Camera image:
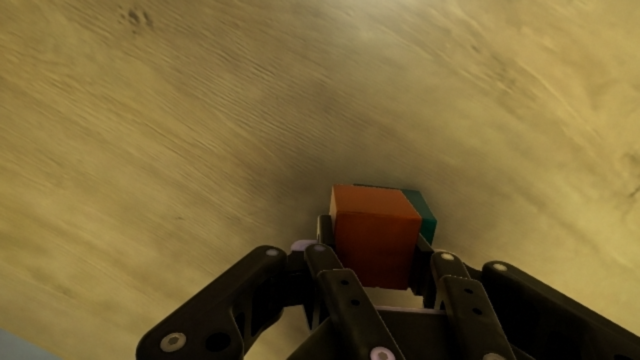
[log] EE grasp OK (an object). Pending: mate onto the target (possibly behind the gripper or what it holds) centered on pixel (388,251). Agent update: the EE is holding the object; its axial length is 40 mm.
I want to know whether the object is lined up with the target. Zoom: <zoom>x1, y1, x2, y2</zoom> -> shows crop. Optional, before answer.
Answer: <zoom>230, 90, 490, 350</zoom>
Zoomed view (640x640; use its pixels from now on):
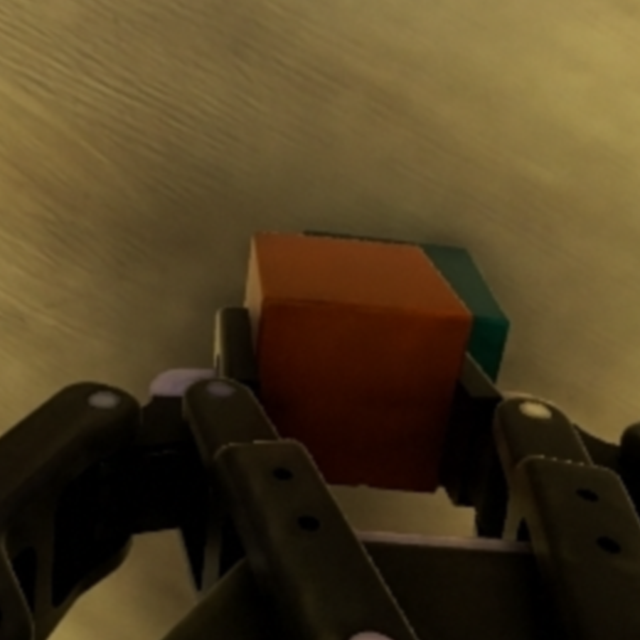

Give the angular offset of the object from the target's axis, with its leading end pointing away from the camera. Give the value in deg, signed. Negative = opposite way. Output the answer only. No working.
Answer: 0.7

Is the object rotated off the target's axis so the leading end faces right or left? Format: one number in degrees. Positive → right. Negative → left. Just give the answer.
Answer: -5.4

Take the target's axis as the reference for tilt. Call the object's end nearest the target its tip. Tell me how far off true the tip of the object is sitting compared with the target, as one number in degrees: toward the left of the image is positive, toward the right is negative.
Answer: 5.4°

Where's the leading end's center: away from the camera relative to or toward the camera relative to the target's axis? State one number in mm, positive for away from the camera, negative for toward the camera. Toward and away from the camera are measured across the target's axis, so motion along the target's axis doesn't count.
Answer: -28.3

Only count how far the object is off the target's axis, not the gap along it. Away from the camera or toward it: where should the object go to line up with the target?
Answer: Away from it

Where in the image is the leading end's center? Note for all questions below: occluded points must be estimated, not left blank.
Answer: (325, 313)

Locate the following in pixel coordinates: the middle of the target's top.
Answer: (391, 398)

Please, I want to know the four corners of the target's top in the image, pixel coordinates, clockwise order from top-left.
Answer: (305, 296), (513, 321), (471, 493), (281, 468)

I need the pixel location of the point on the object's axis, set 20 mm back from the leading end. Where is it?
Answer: (337, 352)

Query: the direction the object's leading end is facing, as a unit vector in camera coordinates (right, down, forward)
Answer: [0.00, -0.29, 0.96]

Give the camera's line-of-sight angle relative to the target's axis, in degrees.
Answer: 32.5

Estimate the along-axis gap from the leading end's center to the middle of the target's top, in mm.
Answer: 4.7

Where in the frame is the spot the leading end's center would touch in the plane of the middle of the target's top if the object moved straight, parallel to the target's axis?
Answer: (324, 305)

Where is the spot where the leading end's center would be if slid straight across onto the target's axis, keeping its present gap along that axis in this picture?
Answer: (393, 409)
